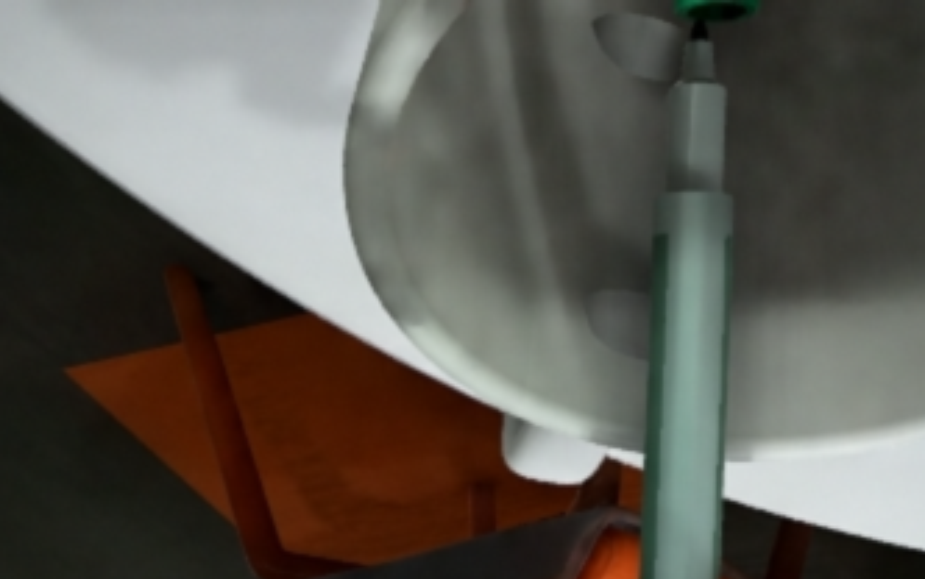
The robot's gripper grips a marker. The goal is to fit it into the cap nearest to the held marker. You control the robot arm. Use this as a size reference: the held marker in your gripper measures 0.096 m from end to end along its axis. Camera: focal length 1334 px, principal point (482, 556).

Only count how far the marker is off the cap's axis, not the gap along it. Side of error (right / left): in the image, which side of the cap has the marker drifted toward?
Left
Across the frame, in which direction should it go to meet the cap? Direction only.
right
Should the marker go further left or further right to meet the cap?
right
